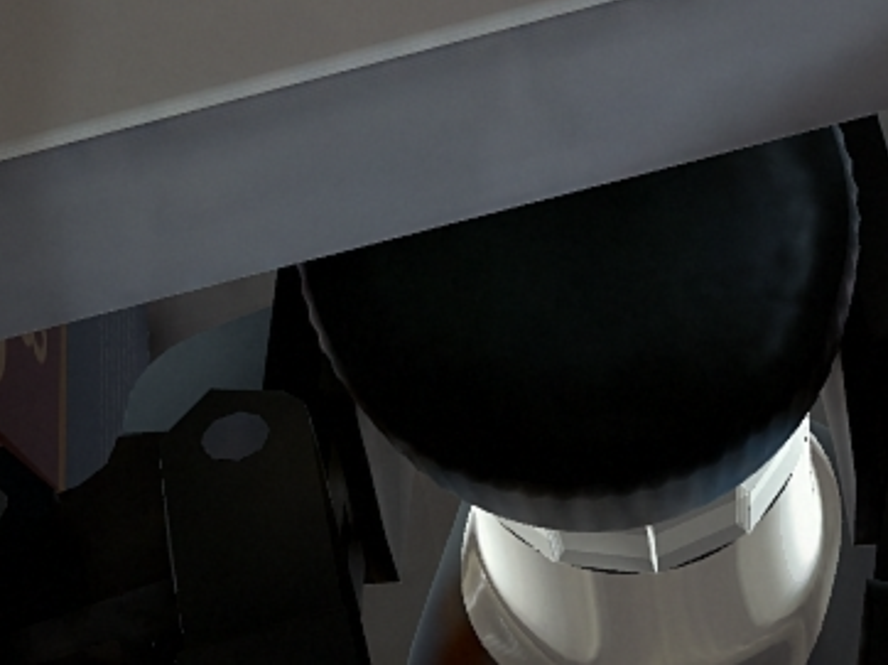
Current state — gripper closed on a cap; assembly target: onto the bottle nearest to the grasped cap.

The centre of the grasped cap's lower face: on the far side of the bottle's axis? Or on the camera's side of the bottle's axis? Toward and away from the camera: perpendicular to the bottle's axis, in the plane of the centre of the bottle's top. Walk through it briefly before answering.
Leading end at (584, 269), bottle at (618, 343)
Gap along the axis ≈ 23.0 mm
Pushed straight on, it lands at (601, 376)
Its miss has a component of 29.7 px towards the camera
Scale that way ≈ 10.43 px/mm
Offset = 29.7 / 10.43 = 2.8 mm
=> camera's side
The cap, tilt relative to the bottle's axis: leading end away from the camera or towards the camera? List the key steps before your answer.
If it were straight, the cap would be seen about 25° from end-on
It's seen about 17° from end-on
Its top leans 25 - 17 = 8° towards the camera, so its leading end points away from the camera
=> away
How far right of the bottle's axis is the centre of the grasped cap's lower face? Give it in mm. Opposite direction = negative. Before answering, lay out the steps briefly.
Leading end at (584, 269), bottle at (618, 343)
Gap along the axis ≈ 23.0 mm
Pushed straight on, it lands at (601, 376)
Its miss has a component of 20.7 px left
Scale that way ≈ 11.12 px/mm
Offset = 20.7 / 11.12 = 1.9 mm
=> -1.9
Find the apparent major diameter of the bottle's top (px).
391
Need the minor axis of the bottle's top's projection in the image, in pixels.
361
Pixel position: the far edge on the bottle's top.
(591, 172)
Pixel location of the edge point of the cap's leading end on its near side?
(624, 532)
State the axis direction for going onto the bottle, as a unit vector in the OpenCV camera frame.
[0.15, 0.51, 0.85]
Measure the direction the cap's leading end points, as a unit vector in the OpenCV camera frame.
[0.15, 0.39, 0.91]
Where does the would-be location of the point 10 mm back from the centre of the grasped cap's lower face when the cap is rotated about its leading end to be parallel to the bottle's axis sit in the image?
(574, 213)
